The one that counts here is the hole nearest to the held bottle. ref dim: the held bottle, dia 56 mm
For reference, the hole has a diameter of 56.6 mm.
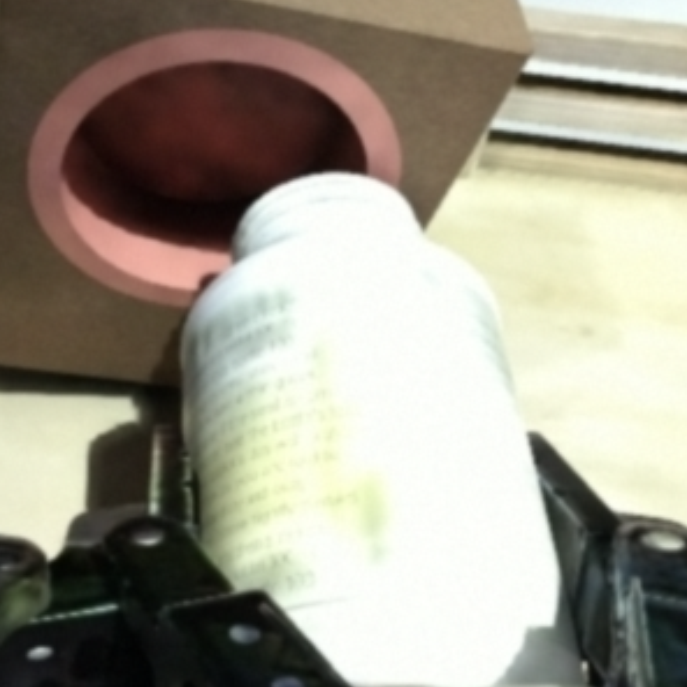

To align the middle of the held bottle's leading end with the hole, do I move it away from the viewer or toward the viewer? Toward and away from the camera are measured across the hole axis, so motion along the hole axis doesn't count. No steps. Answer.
Toward
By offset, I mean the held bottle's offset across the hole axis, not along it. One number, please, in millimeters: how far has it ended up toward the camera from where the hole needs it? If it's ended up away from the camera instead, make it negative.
-14 mm
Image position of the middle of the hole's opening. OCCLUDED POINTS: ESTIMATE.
(213, 190)
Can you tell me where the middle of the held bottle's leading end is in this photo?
(324, 237)
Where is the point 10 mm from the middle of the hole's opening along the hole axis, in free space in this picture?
(214, 230)
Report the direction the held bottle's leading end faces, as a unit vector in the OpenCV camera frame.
[0.00, -0.83, 0.56]
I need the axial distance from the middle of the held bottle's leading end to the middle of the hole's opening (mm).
2 mm
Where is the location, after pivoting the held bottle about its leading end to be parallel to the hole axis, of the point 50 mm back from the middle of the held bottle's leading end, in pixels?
(350, 461)
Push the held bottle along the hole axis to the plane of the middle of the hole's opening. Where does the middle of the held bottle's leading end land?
(323, 232)
